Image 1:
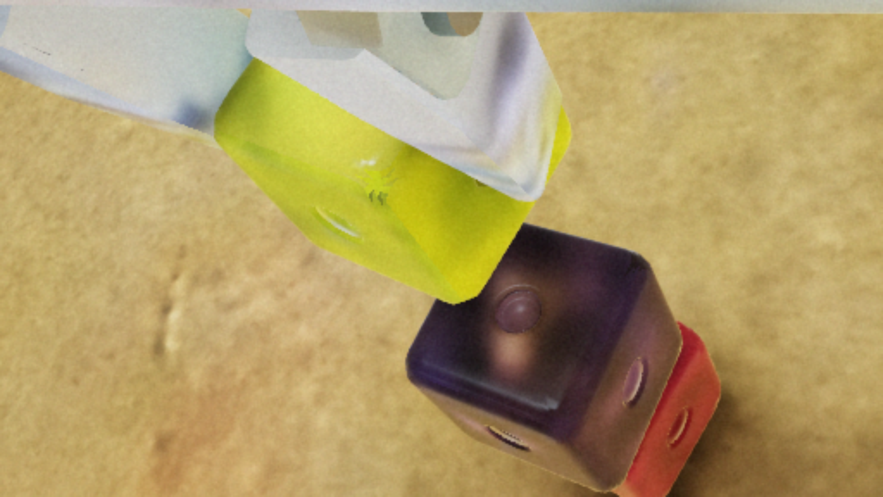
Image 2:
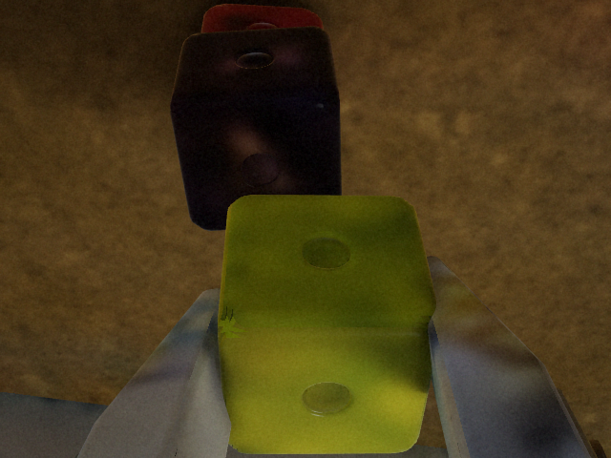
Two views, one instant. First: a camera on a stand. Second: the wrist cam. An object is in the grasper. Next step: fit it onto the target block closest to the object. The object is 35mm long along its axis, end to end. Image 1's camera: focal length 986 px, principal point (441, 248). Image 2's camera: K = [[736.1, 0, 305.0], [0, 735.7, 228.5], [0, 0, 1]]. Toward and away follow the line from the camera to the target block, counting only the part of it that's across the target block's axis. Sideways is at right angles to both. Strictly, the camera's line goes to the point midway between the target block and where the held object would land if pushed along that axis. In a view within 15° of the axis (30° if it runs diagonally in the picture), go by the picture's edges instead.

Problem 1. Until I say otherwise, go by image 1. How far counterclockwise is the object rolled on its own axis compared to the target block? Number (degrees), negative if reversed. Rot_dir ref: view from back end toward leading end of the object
-4
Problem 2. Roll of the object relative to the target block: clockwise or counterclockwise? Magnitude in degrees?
clockwise, 4°
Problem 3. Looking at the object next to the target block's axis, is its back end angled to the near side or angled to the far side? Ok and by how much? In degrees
0°
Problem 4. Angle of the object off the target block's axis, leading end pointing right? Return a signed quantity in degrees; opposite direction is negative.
-1
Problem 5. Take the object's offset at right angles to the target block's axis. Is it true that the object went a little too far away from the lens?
Yes
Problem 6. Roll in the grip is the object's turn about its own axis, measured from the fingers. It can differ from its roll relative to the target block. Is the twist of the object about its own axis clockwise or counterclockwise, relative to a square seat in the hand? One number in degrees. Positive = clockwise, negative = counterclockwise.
12
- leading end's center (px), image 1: (442, 193)
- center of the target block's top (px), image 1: (517, 310)
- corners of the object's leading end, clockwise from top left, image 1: (418, 91), (580, 137), (472, 315), (313, 246)
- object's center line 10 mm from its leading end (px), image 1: (419, 159)
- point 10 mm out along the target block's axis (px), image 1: (498, 283)
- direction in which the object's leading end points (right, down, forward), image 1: [0.37, 0.50, 0.78]
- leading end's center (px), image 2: (318, 258)
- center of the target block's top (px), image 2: (260, 170)
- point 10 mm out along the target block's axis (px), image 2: (260, 197)
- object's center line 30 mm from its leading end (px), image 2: (325, 374)
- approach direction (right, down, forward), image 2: [-0.04, -0.63, 0.77]
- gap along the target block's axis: 20.3 mm
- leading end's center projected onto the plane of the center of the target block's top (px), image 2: (313, 198)
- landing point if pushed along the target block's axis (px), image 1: (485, 253)
